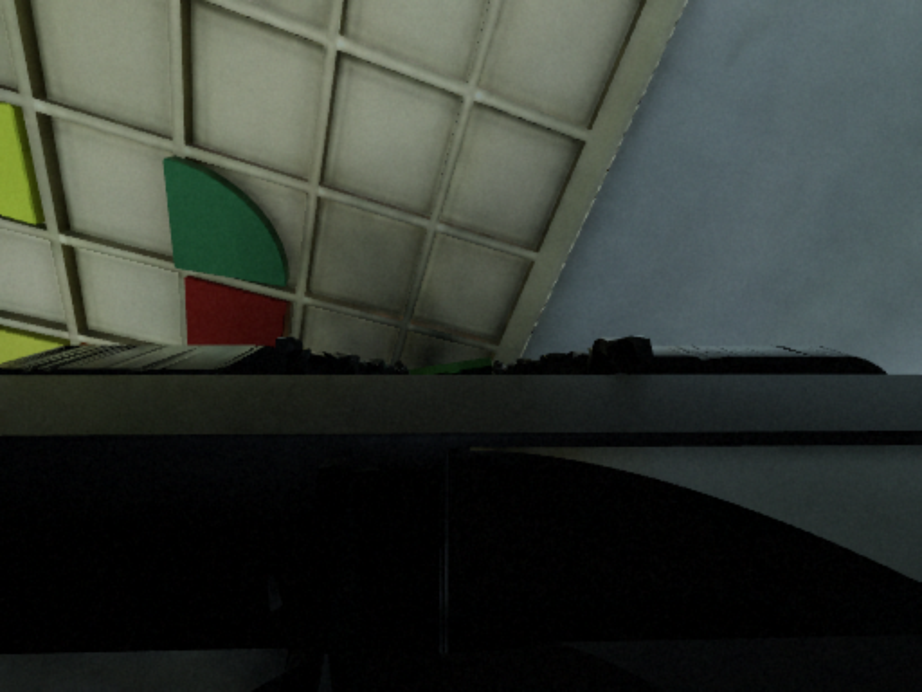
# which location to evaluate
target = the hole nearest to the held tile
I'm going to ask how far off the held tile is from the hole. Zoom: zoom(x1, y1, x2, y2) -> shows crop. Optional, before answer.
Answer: zoom(330, 210, 600, 480)
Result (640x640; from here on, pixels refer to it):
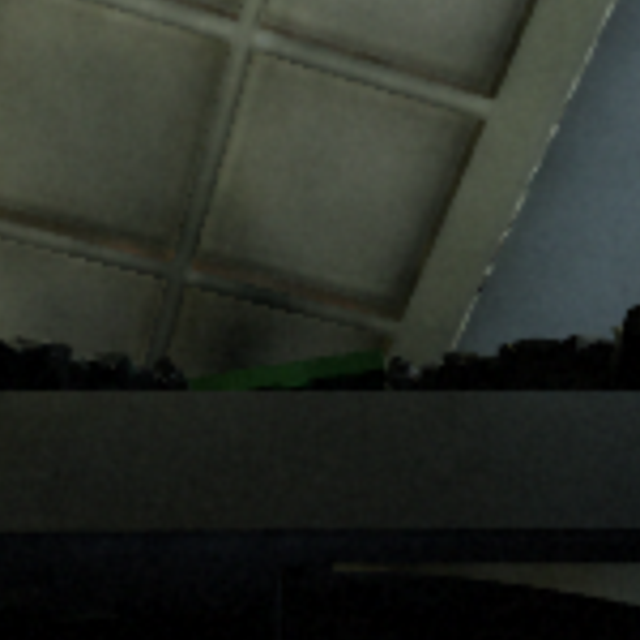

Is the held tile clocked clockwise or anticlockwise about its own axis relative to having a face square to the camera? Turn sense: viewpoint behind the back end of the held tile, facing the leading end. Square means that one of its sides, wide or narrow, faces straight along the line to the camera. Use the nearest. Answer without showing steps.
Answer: Anticlockwise

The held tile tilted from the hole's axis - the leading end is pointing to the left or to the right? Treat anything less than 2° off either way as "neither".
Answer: neither

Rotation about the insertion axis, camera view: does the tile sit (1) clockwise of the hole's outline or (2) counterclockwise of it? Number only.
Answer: 2

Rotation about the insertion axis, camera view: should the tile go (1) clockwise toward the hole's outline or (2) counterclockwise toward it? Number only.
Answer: 1

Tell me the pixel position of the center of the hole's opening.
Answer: [261, 398]

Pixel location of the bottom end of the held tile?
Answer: [289, 454]

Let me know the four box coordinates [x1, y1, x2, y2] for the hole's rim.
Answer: [137, 283, 395, 497]

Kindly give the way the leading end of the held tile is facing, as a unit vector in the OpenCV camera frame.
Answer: [-0.03, -0.50, 0.87]

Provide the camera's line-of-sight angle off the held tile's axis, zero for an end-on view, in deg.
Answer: 38

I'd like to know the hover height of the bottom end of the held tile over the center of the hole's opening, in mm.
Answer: 13.1

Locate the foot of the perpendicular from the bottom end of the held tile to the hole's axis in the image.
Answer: [260, 461]

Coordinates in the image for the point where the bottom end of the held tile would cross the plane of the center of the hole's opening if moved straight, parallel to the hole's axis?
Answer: [288, 391]

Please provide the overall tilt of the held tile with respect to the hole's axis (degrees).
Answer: 1
